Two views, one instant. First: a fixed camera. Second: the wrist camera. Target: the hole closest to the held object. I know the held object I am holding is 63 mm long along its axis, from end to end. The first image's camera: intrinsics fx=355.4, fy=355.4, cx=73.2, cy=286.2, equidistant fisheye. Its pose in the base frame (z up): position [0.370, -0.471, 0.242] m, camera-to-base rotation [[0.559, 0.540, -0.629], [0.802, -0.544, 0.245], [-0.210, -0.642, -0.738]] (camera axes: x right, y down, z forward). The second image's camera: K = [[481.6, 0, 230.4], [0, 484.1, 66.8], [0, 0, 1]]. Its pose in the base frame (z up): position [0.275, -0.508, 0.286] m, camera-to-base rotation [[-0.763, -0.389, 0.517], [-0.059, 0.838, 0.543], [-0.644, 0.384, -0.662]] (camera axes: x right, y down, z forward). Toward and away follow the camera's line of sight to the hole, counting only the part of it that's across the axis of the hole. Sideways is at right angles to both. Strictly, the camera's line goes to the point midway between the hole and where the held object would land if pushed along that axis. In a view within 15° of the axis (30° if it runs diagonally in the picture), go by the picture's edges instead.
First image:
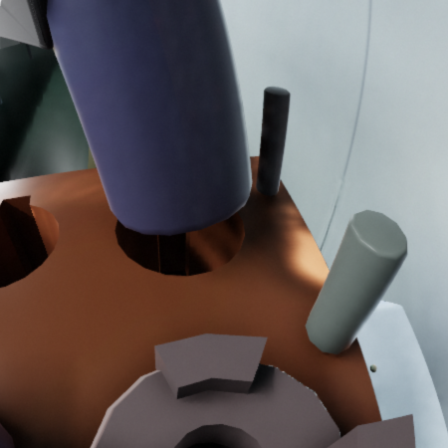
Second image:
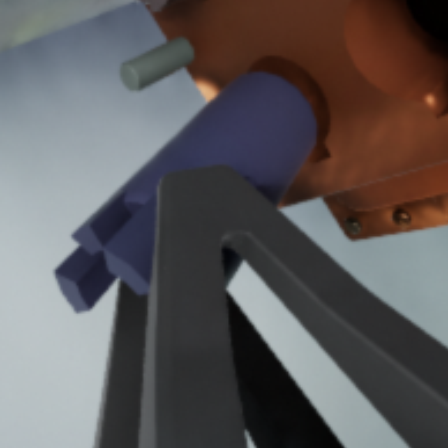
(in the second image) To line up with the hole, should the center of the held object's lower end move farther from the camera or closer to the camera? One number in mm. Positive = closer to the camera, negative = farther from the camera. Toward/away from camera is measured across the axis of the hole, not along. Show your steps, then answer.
The second image: leading end at (267, 117), hole at (288, 110)
The first image: leading end at (181, 197), hole at (178, 219)
Let g be the gap along the axis, d the offset away from the second image's camera, and s the offset downward in the second image
s ≈ -2.1 mm
In the second image it looks 5.6 mm out along the axis: 0.72 g + 0.7 d + 0.01 s = 5.6
In the first image it looks 0.7 mm across the axis (right is positive): 0.97 d - 0.23 s = 0.7
Solving: g = 7.6 mm, d = 0.2 mm
Final answer: 0.2
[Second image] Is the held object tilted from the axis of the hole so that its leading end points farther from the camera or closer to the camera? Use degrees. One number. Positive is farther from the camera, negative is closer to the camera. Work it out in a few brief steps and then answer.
If it were straight, the held object would be seen about 48° from end-on
It's seen about 42° from end-on
Its rear end leans 48 - 42 = 6° closer to the camera, so its leading end points farther from the camera
Final answer: 6
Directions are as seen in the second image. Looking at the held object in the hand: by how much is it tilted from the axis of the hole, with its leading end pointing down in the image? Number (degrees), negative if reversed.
-9
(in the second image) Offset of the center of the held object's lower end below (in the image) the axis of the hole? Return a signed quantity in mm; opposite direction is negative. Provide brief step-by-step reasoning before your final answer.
Leading end at (267, 117), hole at (288, 110)
Gap along the axis ≈ 7.6 mm
Pushed straight in, it lands at (283, 104)
Its miss has a component of 7.7 px up in the image
Scale that way ≈ 3.61 px/mm
Offset = 7.7 / 3.61 = 2.1 mm
Final answer: -2.1
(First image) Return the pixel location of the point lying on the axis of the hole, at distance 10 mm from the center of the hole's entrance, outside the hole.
(177, 182)
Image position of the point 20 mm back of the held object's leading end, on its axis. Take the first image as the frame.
(159, 103)
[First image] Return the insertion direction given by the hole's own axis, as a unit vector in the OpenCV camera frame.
[0.21, 0.64, 0.74]
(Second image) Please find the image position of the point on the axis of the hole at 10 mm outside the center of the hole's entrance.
(267, 127)
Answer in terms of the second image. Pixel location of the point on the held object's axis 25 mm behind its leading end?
(221, 173)
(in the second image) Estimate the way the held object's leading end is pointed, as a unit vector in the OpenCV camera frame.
[0.48, -0.44, 0.76]
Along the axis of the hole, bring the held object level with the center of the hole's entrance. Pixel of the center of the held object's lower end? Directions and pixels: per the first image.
(181, 225)
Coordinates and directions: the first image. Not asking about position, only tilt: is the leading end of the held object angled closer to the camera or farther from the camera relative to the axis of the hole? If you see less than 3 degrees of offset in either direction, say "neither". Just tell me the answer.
Closer
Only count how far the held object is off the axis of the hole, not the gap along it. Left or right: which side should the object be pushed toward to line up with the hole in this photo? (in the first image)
left
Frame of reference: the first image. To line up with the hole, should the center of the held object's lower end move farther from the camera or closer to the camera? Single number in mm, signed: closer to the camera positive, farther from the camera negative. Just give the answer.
-2.0
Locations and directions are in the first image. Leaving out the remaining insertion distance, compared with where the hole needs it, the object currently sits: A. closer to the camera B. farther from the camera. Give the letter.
A
